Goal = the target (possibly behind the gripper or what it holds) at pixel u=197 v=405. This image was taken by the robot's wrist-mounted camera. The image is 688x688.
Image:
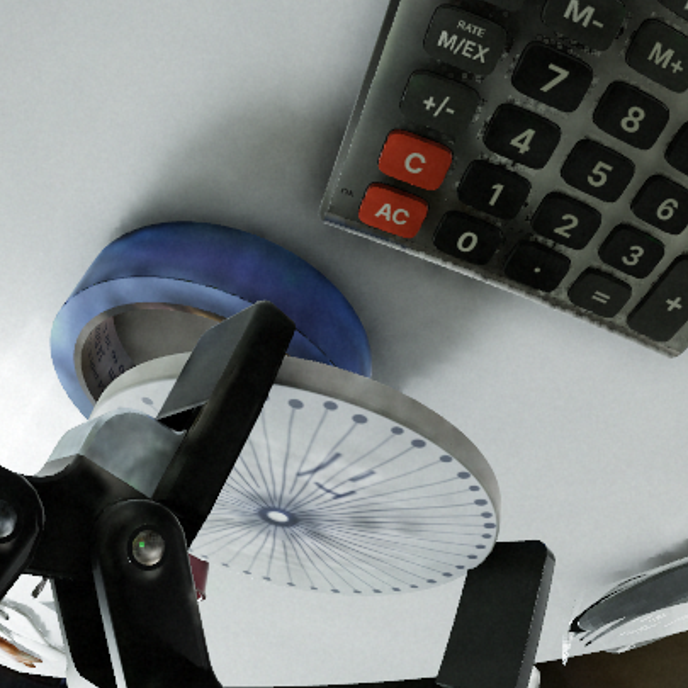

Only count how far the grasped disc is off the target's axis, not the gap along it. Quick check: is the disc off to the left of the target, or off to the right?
It's off to the right.
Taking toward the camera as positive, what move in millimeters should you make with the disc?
-17.6 mm
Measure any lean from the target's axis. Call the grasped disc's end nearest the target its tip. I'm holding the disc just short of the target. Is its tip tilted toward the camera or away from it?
Toward the camera.
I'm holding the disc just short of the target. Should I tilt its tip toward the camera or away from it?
Away from the camera.
